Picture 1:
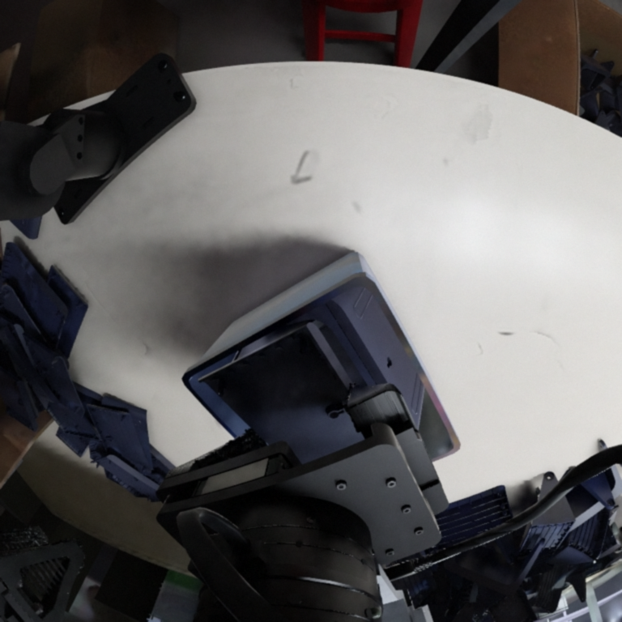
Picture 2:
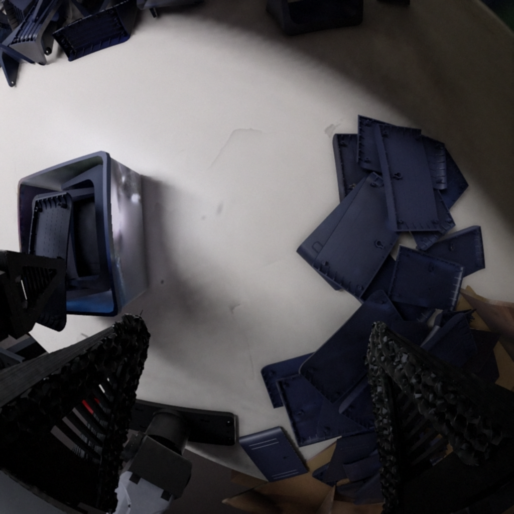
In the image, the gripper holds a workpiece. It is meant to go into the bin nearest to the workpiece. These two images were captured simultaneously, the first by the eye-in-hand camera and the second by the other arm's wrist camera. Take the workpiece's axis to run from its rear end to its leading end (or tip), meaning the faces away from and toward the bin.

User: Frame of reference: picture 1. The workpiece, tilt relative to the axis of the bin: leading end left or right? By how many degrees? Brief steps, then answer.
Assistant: Leading end at x=308, y=417
10 mm back along its center line: x=310, y=428
If it were straight, that would be at x=306, y=428
The difference has a component of 3.7 px right
At about 1.58 px/mm, that's 3.7 / 1.58 = 2.3 mm
Its rear end leans asin(2.3 / 10) = 13° that way, so its leading end points left
Answer: 13° left

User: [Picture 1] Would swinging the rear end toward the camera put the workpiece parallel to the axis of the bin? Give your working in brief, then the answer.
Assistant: If it were straight, the workpiece would be seen about 45° from end-on
It's seen about 48° from end-on
Its rear end leans 48 - 45 = 3° away from the camera, so its leading end points toward the camera
Answer: Yes

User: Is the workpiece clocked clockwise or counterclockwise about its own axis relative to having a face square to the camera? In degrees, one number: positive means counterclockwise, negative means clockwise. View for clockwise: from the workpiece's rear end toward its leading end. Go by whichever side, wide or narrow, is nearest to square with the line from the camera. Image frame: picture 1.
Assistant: 22

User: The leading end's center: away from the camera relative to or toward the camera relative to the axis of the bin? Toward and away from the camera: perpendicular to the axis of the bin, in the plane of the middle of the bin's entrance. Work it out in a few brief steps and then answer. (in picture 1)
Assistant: Picture 1: leading end at x=308, y=417, bin at x=327, y=421
Picture 2: leading end at x=49, y=260, bin at x=56, y=239
Let g be the gap along the axis, d the offset away from picture 1's camera, and s the offset to the right in picture 1
s ≈ -13.3 mm
In picture 1 it looks -1.7 mm out along the axis: 0.71 g + 0.71 d + 0.03 s = -1.7
In picture 2 it looks 10.5 mm out along the axis: 0.72 g - 0.4 d + 0.57 s = 10.5
Solving: g = 15.5 mm, d = -17.3 mm
Answer: Toward
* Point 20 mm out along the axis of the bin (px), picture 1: x=325, y=442
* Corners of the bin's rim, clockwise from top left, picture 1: x=185, y=378, x=365, y=280, x=457, y=448, x=305, y=497
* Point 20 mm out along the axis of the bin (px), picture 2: x=44, y=240
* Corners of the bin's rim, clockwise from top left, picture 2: x=19, y=182, x=104, y=154, x=116, y=312, x=30, y=308
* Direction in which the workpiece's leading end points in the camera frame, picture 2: [0.19, 0.06, 0.98]
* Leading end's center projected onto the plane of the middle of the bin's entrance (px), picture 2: x=58, y=259
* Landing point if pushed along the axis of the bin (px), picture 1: x=311, y=402

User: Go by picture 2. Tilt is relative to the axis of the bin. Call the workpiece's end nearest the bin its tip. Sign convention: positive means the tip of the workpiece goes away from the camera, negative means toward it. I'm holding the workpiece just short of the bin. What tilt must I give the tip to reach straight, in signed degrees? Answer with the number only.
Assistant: 9

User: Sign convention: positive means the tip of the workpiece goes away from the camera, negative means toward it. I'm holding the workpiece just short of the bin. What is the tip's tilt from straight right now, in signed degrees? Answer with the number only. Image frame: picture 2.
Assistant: -9
